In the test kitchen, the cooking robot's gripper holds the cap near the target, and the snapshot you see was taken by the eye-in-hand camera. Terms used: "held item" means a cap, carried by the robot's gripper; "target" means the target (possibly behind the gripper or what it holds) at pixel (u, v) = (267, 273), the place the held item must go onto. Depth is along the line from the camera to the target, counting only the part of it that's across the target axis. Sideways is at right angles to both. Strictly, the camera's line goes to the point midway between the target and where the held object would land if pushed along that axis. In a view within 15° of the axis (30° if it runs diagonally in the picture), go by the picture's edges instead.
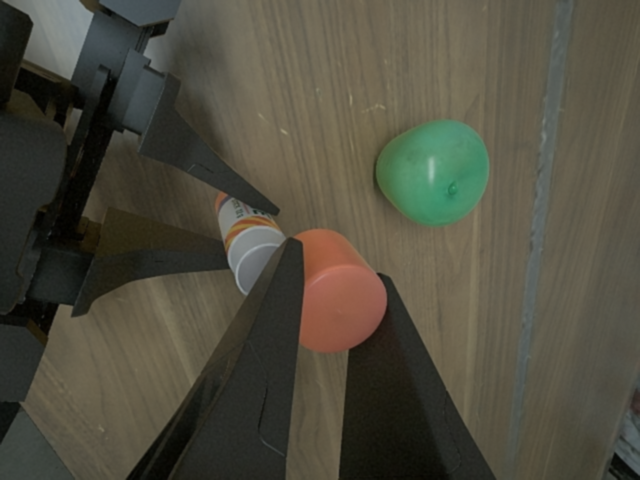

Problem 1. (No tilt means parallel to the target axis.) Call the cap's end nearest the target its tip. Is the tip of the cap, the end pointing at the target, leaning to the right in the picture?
Yes
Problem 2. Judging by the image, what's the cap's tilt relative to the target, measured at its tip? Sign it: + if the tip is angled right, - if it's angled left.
4°
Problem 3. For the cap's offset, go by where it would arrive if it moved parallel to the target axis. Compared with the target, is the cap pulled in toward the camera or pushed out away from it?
Pulled in
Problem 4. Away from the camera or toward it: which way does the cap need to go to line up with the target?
away
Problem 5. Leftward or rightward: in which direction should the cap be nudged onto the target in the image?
Leftward
